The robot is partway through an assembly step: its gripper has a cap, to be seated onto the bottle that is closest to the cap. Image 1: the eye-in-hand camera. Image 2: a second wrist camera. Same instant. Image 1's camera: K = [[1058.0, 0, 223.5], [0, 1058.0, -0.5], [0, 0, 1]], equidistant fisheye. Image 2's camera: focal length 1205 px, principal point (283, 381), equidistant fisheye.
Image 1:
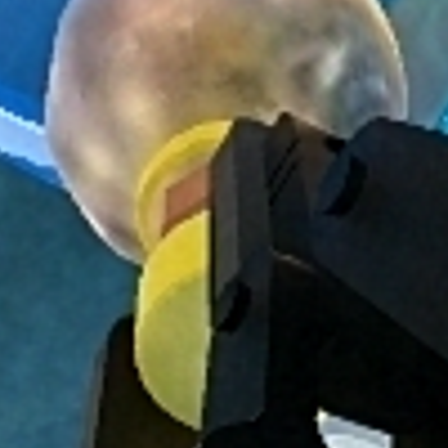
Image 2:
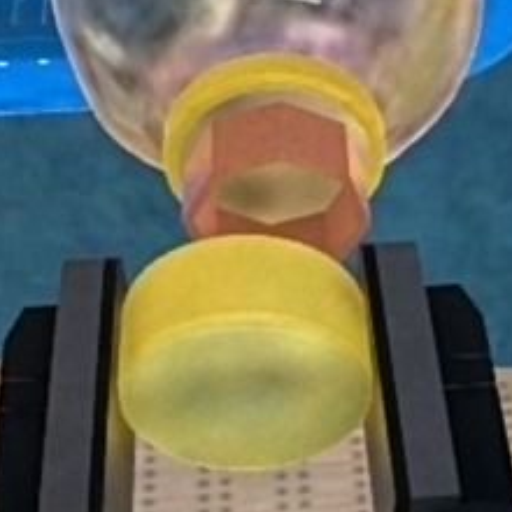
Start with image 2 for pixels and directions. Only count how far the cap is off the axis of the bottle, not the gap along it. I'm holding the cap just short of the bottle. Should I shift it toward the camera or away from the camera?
I should shift it toward the camera.
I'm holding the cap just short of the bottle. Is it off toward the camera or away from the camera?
It's off away from the camera.
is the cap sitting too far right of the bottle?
no
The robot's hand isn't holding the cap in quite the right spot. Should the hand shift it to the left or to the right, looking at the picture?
It should shift it to the right.
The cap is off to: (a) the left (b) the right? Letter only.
a
